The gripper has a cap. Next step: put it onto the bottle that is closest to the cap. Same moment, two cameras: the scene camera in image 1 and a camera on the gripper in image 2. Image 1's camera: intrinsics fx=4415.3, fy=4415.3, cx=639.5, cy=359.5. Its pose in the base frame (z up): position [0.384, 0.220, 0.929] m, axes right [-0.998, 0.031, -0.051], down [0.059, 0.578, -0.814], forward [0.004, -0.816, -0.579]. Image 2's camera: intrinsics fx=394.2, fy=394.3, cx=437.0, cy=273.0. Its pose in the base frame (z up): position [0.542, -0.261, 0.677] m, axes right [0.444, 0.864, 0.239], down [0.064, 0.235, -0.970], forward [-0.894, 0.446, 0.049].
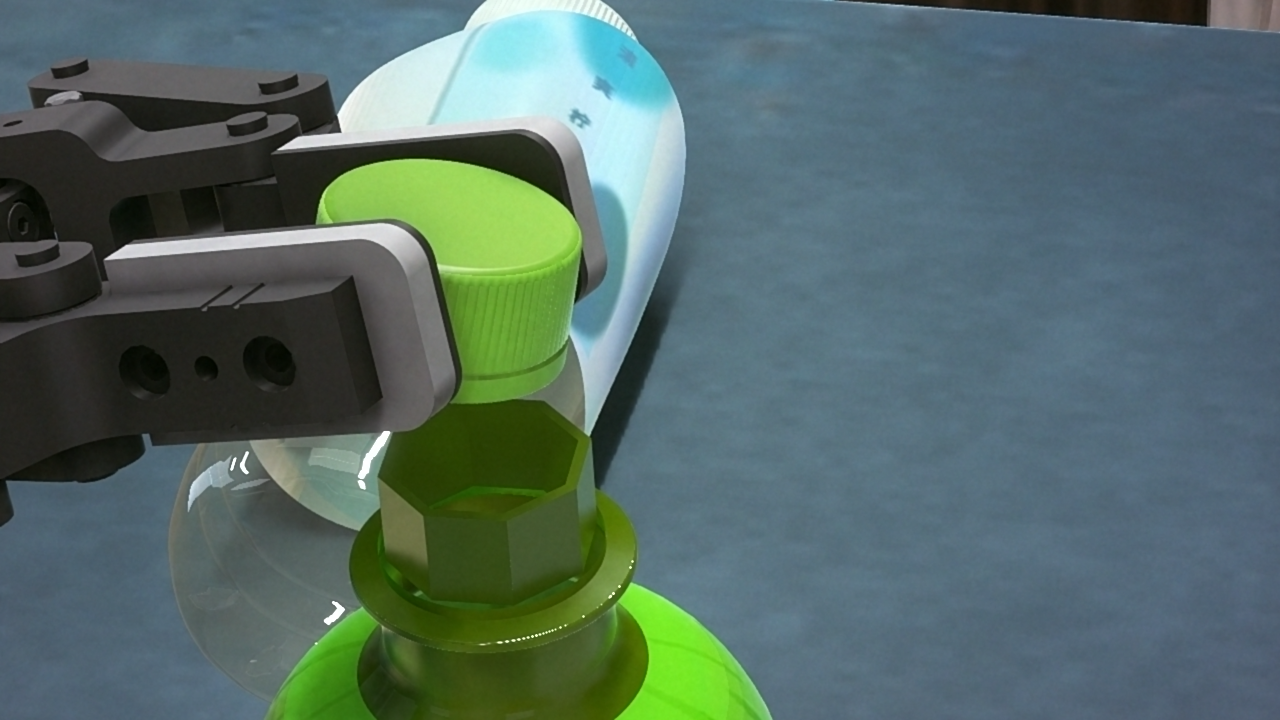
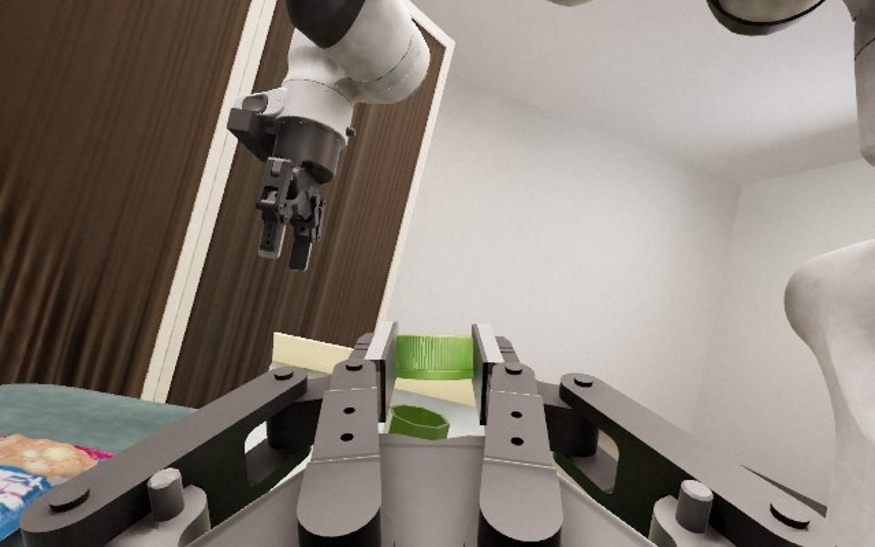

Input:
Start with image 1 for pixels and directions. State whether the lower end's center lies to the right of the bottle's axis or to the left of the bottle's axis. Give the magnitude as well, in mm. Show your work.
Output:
Lower end at (432, 339), bottle at (484, 457)
Gap along the axis ≈ 16.7 mm
Pushed straight on, it lands at (443, 458)
Its miss has a component of 40.1 px to the left
Scale that way ≈ 8.75 px/mm
Offset = 40.1 / 8.75 = 4.6 mm
=> left, 4.6 mm

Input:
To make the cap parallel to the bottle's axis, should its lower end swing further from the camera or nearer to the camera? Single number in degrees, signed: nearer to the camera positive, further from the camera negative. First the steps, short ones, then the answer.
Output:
If it were straight, the cap would be seen about 55° from end-on
It's seen about 63° from end-on
Its upper end leans 63 - 55 = 8° further from the camera, so its lower end points nearer to the camera
=> -8

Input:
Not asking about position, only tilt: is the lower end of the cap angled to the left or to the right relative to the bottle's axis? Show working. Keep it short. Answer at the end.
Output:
Lower end at (432, 339)
10 mm back along its center line: (445, 260)
If it were straight, that would be at (425, 265)
The difference has a component of 20.2 px to the right
At about 9.01 px/mm, that's 20.2 / 9.01 = 2.2 mm
Its upper end leans asin(2.2 / 10) = 13° that way, so its lower end points to the left
=> left

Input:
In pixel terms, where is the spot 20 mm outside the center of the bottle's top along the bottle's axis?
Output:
(471, 313)

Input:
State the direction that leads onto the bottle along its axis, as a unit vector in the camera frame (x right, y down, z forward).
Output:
[0.05, 0.81, 0.58]

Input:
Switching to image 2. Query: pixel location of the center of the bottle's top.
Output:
(419, 415)

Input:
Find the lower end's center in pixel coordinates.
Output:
(433, 376)

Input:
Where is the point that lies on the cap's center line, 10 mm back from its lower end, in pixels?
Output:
(434, 350)

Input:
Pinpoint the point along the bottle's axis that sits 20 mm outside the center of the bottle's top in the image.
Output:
(431, 365)

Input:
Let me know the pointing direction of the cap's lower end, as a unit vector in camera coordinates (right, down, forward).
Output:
[-0.02, 0.98, -0.18]

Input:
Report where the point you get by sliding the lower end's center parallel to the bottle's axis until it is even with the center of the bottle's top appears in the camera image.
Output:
(423, 420)
